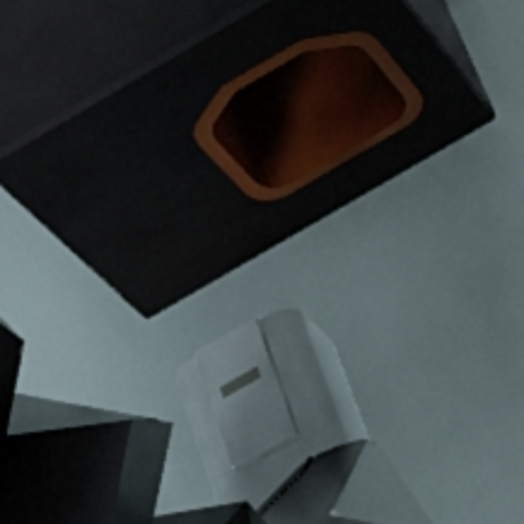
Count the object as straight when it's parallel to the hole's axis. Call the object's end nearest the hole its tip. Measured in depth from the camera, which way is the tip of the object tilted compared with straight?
Toward the camera

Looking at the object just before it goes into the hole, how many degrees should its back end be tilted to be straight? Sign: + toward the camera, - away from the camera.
+3°

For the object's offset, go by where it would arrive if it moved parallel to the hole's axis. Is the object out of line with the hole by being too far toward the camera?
No

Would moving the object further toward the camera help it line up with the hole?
Yes

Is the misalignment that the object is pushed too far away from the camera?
Yes

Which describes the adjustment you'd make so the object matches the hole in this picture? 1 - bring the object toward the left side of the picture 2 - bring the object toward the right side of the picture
2
